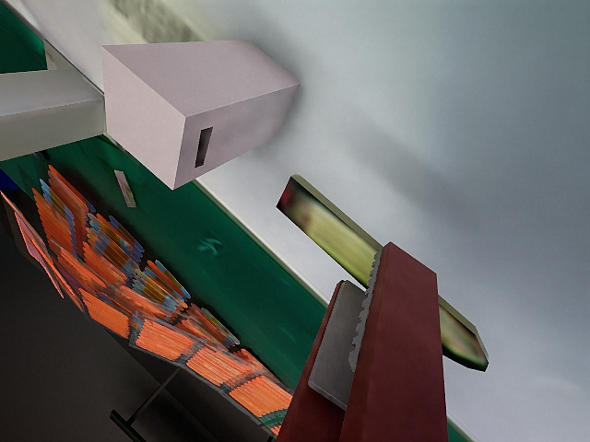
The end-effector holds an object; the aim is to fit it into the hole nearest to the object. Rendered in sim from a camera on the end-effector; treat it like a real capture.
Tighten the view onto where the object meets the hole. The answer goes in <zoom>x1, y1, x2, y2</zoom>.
<zoom>190, 40, 420, 270</zoom>
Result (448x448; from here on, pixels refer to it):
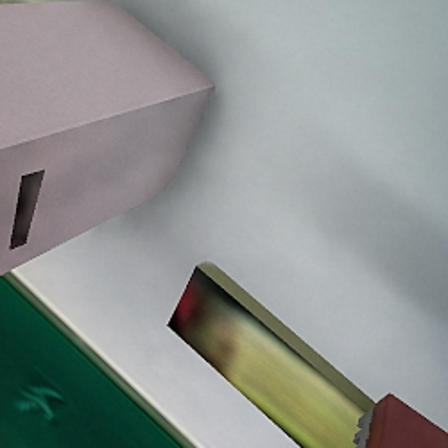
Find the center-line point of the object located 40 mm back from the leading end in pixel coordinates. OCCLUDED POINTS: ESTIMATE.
[338, 429]
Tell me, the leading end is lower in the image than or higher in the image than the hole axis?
higher
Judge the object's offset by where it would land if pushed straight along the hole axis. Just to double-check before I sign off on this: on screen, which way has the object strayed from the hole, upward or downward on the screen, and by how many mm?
Upward, 8.4 mm
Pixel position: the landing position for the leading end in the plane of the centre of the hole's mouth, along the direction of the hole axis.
[54, 184]
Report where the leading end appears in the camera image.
[183, 293]
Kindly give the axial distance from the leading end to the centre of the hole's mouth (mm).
34.6 mm
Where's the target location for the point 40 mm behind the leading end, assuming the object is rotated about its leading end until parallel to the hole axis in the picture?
[340, 425]
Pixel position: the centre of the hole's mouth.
[23, 212]
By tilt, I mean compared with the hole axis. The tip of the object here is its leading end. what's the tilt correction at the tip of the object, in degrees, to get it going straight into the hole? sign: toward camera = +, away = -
+2°
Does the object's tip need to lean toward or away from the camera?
It needs to lean toward the camera.
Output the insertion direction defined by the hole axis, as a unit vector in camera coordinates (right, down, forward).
[-0.76, -0.65, 0.08]
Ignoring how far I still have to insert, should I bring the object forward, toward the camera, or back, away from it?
I should bring it forward.
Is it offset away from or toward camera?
Away
